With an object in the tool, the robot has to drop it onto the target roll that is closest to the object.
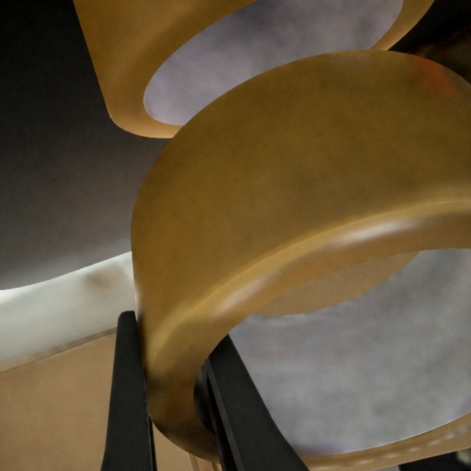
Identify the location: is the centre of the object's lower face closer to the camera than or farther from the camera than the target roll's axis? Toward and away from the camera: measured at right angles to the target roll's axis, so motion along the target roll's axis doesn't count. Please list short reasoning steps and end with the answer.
Leading end at [309, 227], target roll at [267, 64]
Gap along the axis ≈ 48.7 mm
Pushed straight on, it lands at [253, 55]
Its miss has a component of 14.2 px closer to the camera
Scale that way ≈ 1.39 px/mm
Offset = 14.2 / 1.39 = 10.2 mm
Final answer: Closer
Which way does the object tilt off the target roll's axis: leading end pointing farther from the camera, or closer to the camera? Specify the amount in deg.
Farther, 39°
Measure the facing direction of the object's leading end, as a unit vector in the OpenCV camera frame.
[-0.10, -0.76, 0.65]
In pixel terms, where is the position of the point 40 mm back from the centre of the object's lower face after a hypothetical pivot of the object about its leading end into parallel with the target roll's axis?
[356, 370]
